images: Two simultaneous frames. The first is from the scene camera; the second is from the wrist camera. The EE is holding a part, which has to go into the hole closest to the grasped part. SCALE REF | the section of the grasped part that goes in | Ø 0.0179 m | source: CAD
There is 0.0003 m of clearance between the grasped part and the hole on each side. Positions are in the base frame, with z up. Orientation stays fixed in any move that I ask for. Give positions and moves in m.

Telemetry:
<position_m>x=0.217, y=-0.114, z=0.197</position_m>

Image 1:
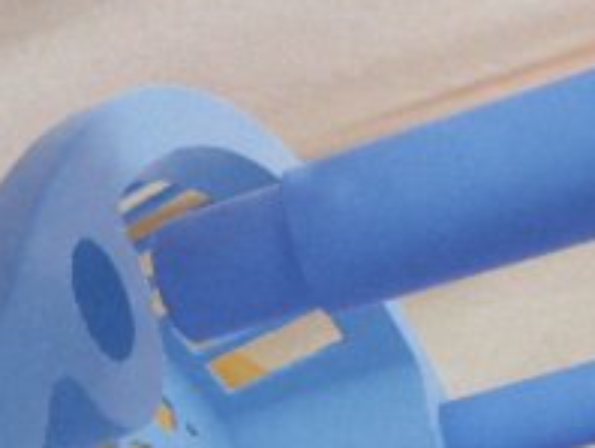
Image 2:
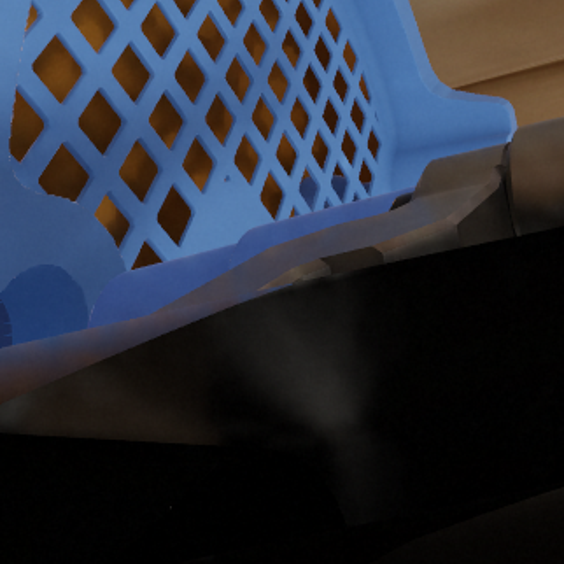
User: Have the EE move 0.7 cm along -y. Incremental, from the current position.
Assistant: x=0.000, y=-0.007, z=0.000
